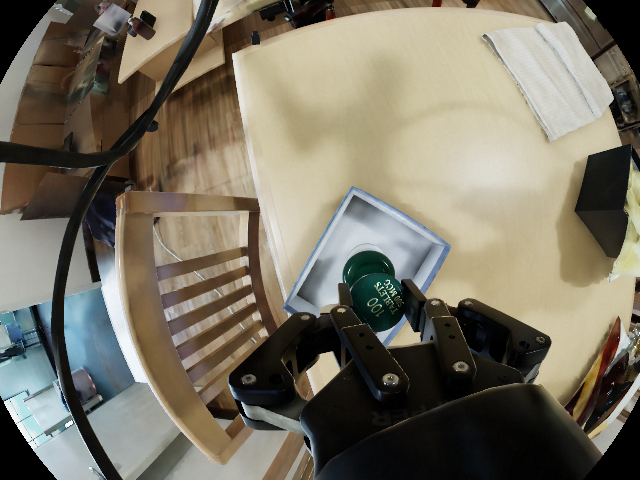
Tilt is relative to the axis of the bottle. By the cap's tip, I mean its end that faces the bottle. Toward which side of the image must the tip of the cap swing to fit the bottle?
Right

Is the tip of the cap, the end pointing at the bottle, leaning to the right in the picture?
No

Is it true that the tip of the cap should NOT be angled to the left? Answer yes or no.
yes

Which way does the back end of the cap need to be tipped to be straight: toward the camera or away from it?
The back end needs to be tipped away from the camera.

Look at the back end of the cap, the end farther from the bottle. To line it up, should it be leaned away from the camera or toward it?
Away

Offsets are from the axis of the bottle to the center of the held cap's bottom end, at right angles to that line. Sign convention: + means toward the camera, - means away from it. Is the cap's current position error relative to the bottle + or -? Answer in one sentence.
The error is -.
